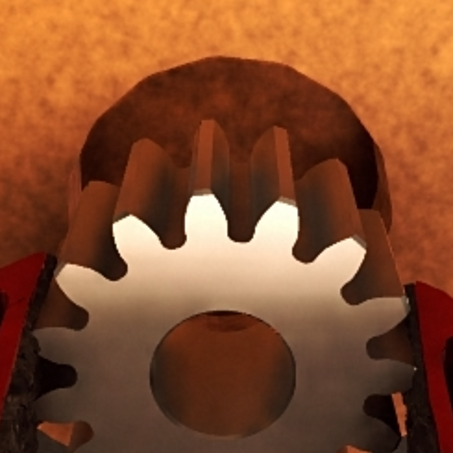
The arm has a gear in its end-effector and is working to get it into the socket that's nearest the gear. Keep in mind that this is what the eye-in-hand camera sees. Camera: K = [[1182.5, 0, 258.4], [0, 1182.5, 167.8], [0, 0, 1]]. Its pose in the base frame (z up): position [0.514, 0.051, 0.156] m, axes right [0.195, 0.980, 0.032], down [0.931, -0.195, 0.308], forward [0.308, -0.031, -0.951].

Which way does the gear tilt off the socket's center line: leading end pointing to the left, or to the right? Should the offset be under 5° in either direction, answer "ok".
ok

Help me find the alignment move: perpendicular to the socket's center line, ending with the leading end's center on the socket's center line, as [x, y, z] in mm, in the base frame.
[-3.1, 1.4, 0.0]

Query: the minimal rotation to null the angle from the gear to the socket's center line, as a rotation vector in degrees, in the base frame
[-1, -1, 0]

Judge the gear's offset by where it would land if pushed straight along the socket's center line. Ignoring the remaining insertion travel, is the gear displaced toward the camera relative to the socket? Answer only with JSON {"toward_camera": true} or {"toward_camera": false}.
{"toward_camera": false}

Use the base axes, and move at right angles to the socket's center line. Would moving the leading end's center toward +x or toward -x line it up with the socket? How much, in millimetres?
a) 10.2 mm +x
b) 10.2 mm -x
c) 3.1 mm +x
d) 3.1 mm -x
d
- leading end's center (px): (225, 277)
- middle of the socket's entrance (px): (230, 215)
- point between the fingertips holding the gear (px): (225, 274)
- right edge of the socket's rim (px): (392, 212)
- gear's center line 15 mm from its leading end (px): (224, 331)
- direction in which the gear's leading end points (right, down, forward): [-0.02, -0.33, 0.94]
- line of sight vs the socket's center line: 20.3°
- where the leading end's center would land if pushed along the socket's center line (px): (224, 238)
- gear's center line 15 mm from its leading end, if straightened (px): (225, 329)
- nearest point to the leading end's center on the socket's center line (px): (230, 253)
